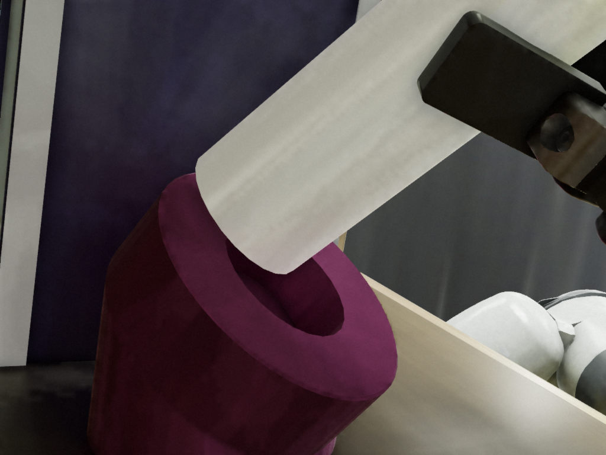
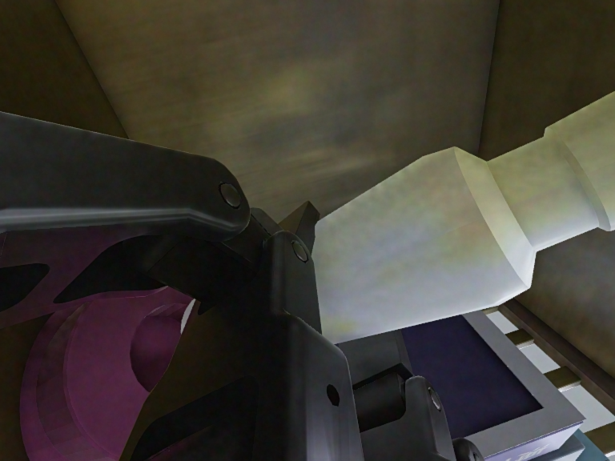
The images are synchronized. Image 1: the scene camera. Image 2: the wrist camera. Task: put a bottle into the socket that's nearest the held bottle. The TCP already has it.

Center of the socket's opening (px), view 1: [286, 276]
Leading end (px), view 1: [247, 212]
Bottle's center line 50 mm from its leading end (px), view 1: [384, 103]
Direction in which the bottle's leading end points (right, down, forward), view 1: [-0.74, 0.56, 0.37]
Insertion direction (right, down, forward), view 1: [-0.61, 0.68, 0.40]
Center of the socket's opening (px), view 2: [179, 347]
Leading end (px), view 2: [221, 327]
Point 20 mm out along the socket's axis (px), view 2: [206, 334]
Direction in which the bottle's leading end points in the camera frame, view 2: [-0.69, 0.42, 0.59]
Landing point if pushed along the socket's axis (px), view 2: [213, 331]
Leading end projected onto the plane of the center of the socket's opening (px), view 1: [234, 228]
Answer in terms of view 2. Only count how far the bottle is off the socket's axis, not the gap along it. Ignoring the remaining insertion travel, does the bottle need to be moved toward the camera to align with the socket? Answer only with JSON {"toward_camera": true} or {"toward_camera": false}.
{"toward_camera": true}
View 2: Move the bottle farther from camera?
No
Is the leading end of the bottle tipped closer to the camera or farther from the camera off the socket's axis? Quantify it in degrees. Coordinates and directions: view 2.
Farther, 9.9°
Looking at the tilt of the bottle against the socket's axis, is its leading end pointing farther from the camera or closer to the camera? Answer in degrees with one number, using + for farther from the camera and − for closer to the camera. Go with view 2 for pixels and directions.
9.9
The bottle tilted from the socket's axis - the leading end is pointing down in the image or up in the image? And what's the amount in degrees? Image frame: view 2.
Up, 1.9°
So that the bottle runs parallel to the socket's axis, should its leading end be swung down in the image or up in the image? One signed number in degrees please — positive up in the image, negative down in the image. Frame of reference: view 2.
-1.9
